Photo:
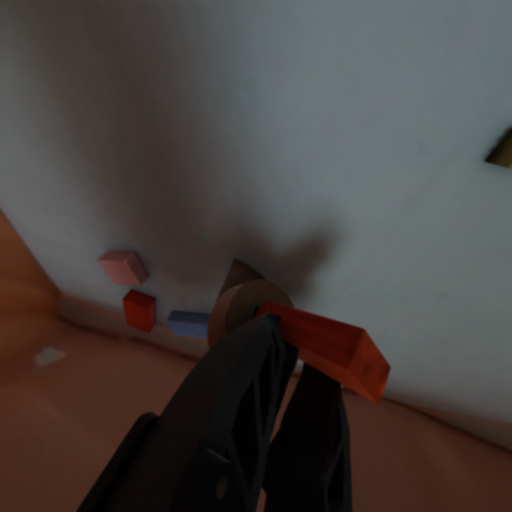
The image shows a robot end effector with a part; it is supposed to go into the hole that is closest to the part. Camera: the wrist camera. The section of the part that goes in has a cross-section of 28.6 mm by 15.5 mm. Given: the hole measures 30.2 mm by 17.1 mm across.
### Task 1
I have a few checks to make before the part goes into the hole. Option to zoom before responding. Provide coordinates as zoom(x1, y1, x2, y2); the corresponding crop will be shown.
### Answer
zoom(210, 220, 420, 430)
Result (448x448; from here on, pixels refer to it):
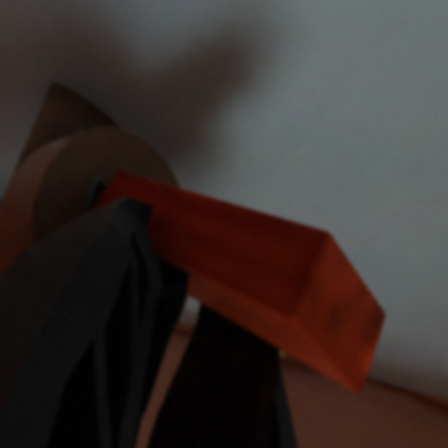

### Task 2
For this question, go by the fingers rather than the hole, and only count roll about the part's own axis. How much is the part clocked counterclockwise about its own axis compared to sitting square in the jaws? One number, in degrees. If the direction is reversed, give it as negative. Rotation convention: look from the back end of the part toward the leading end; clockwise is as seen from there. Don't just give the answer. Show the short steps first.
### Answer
Across its leading end, its midline runs from [115, 244] to [145, 198]
Square in the fingers, that would run from [115, 243] to [146, 199]
So it's rolled about 2° counterclockwise
=> 2

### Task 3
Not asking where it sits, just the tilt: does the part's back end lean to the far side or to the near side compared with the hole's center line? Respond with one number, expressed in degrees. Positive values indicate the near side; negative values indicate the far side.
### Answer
8

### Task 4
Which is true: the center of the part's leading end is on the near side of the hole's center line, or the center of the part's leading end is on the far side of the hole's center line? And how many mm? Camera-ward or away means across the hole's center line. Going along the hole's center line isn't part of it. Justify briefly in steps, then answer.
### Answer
Leading end at [130, 221], hole at [126, 232]
Gap along the axis ≈ 3.6 mm
Pushed straight in, it lands at [122, 222]
Its miss has a component of 2.7 px to the near side
Scale that way ≈ 2.46 px/mm
Offset = 2.7 / 2.46 = 1.1 mm
=> 1.1 mm to the near side

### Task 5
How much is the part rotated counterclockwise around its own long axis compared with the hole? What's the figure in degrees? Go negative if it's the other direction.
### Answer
-8

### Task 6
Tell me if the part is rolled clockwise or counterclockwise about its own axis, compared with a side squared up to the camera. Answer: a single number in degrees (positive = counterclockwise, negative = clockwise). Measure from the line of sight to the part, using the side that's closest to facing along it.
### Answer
-17

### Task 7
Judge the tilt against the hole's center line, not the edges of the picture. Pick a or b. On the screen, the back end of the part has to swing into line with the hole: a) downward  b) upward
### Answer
b

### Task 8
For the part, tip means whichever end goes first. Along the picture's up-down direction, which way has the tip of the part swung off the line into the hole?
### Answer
Upward

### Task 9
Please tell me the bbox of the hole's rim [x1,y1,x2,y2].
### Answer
[79, 179, 164, 284]

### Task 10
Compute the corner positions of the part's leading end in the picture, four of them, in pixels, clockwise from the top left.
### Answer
[116, 168], [171, 226], [144, 271], [83, 214]

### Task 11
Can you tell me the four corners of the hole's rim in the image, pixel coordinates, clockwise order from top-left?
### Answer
[97, 179], [164, 227], [153, 284], [79, 237]

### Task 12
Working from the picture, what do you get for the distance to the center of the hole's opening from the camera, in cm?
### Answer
12.8 cm
